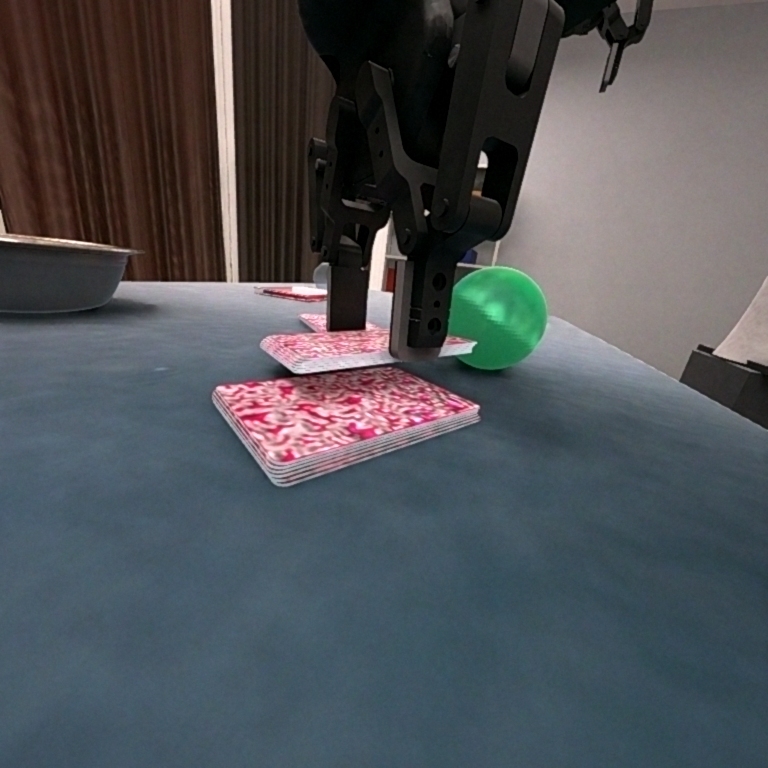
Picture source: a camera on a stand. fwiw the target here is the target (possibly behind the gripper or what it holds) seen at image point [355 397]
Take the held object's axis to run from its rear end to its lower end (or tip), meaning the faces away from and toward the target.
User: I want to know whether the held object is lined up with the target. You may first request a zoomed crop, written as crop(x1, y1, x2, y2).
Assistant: crop(50, 130, 480, 560)
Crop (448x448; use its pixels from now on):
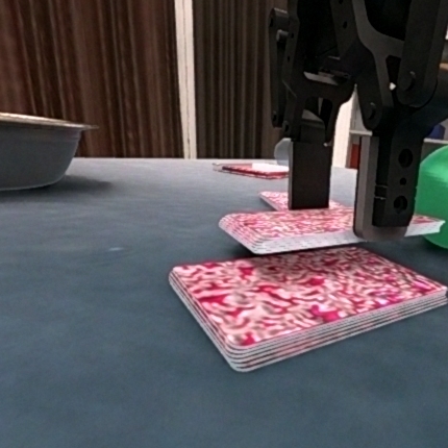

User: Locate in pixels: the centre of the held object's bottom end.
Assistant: (329, 228)

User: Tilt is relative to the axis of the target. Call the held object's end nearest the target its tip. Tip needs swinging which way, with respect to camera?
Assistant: Away from the camera.

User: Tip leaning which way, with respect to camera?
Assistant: Toward the camera.

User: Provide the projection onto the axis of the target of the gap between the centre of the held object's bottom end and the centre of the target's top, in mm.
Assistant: 10.8 mm

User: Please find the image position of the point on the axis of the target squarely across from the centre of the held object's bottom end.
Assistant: (321, 250)

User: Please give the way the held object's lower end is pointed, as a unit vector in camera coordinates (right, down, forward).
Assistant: [-0.02, 0.96, 0.29]

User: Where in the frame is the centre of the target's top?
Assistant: (318, 278)

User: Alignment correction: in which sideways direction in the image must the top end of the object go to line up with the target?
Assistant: Right

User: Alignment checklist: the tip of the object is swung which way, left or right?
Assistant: right

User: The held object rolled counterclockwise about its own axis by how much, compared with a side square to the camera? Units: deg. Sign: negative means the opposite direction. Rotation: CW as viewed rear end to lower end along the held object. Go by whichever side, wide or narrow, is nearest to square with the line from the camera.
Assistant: 29

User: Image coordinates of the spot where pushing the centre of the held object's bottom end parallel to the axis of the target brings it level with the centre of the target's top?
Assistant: (326, 250)

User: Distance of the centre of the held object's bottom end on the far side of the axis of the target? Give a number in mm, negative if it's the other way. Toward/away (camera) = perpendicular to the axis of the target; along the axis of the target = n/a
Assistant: 37.1

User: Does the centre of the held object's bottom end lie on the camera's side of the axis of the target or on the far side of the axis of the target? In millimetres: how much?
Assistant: Far side, 37.1 mm

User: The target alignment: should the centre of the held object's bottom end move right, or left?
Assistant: Left

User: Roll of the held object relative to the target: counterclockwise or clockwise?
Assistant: Clockwise

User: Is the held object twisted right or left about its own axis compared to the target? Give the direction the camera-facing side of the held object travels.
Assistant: Left
